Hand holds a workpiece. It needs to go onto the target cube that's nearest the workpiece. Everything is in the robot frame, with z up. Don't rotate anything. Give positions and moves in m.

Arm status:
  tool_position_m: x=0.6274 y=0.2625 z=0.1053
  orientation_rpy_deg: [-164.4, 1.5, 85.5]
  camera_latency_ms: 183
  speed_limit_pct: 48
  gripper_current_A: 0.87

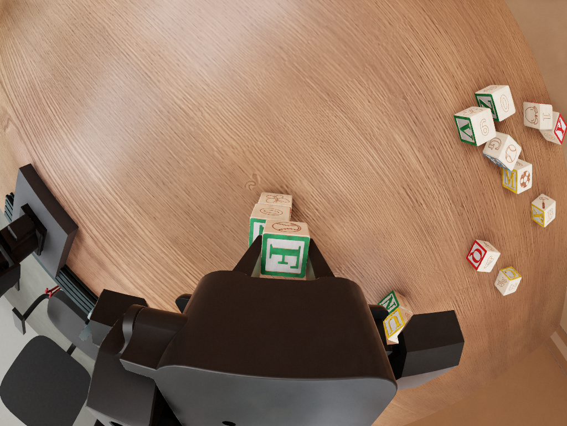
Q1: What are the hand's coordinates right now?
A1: x=0.6274 y=0.2625 z=0.1053

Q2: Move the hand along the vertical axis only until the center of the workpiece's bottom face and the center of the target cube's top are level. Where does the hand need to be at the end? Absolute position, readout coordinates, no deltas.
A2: x=0.6274 y=0.2625 z=0.1008
